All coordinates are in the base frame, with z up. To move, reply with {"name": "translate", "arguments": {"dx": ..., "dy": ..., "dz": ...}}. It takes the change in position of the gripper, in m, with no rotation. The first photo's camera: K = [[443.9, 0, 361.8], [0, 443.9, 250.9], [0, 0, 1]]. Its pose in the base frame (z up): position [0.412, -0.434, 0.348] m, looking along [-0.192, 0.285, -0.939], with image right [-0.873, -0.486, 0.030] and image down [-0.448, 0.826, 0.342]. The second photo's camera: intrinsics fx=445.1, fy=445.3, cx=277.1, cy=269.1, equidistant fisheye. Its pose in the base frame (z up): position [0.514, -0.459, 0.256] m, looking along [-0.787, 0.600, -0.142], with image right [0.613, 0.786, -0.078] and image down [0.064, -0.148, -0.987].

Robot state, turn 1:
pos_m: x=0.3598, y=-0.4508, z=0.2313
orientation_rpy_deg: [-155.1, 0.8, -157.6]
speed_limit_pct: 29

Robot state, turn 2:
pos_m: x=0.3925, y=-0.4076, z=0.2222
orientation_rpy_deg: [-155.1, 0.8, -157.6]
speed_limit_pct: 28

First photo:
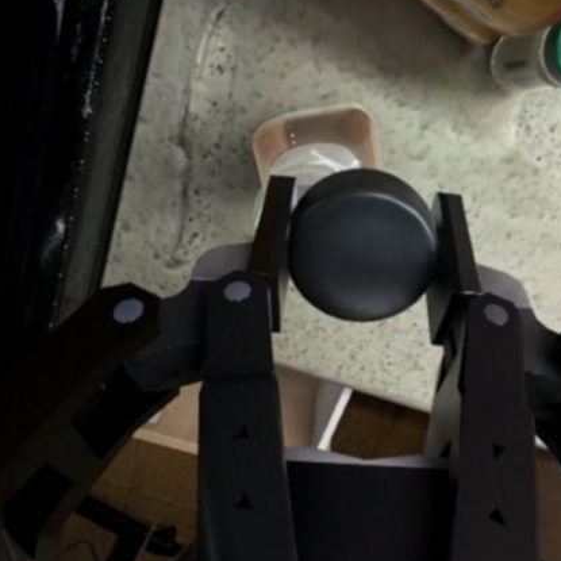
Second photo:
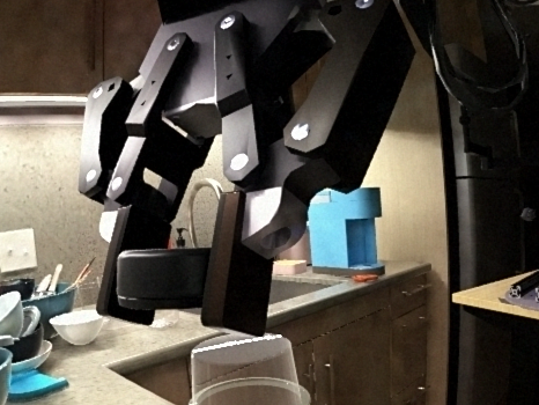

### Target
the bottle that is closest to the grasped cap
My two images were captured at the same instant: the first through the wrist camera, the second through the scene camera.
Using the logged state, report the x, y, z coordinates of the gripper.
x=0.3925, y=-0.4076, z=0.2222

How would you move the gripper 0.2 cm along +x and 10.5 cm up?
{"name": "translate", "arguments": {"dx": 0.0020, "dy": 0.0000, "dz": 0.1050}}

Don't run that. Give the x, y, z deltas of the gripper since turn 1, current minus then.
x=0.0327, y=0.0432, z=-0.0091
